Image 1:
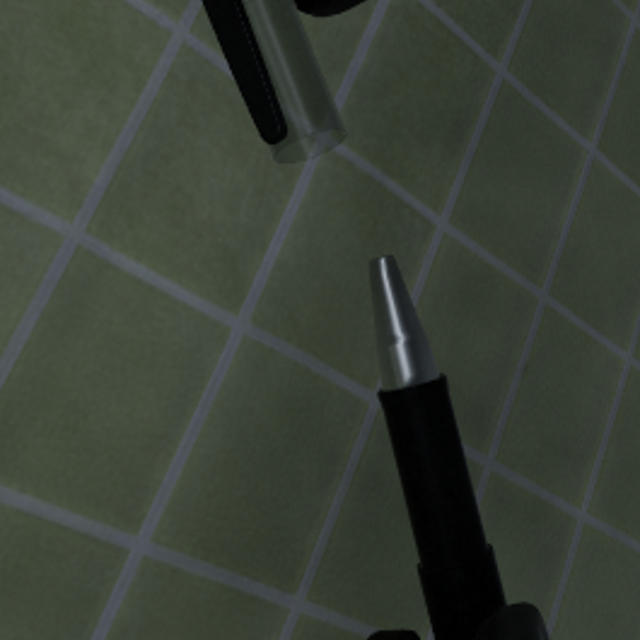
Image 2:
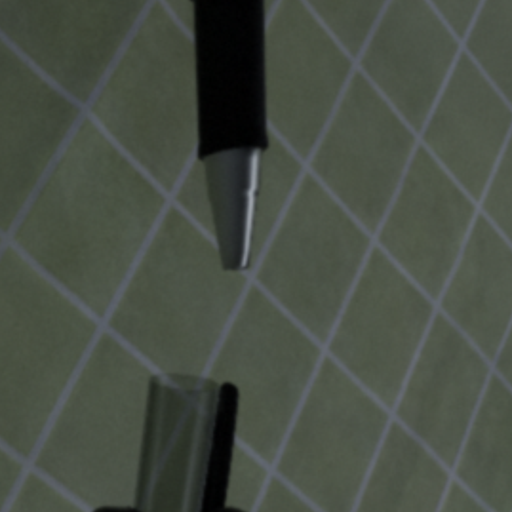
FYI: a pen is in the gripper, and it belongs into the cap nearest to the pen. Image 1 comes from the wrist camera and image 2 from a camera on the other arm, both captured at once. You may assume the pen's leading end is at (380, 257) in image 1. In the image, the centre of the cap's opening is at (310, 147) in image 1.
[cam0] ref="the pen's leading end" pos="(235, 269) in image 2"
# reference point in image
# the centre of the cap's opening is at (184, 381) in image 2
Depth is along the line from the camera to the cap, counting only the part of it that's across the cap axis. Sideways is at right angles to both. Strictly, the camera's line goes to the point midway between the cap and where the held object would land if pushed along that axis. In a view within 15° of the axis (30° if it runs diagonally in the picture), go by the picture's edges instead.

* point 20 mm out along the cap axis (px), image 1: (368, 293)
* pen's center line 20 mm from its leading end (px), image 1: (420, 420)
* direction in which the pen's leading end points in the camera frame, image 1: [-0.24, -0.97, 0.00]
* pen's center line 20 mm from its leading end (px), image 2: (231, 118)
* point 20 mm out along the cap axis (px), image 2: (203, 245)
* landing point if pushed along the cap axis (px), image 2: (216, 391)
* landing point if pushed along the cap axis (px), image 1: (328, 127)
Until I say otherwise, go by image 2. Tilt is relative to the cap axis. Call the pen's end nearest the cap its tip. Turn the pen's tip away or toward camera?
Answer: away
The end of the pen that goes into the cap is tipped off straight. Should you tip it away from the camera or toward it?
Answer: away
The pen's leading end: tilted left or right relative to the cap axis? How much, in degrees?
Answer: 9° right
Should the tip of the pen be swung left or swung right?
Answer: It should be swung left.
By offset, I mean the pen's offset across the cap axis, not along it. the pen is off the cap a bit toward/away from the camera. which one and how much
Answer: toward, 3.3 mm
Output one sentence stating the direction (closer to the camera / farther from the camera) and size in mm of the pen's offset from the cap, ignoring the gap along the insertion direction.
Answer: The pen is 3.3 mm closer to the camera.
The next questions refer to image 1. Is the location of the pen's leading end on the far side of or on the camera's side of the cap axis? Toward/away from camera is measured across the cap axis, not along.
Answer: camera's side
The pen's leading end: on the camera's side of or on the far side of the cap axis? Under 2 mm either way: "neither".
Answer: camera's side
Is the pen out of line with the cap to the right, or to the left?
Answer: right
